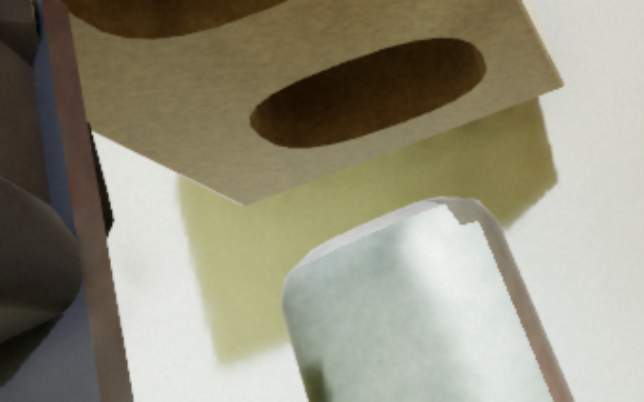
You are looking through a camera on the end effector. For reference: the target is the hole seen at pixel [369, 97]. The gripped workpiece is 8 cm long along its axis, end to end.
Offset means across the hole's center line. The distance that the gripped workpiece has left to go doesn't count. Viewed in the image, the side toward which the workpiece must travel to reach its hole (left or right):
Right
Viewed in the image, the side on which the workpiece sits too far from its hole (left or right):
Left
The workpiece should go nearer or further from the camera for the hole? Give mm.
Nearer, 20.2 mm.
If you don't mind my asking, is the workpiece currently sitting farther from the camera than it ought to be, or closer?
farther
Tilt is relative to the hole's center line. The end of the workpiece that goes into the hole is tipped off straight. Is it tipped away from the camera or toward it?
toward
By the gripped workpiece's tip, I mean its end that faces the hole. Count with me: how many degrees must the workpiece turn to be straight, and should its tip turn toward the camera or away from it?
8 degrees, away from the camera.
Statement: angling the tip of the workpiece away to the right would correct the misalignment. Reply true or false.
true
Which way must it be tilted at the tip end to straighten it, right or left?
right
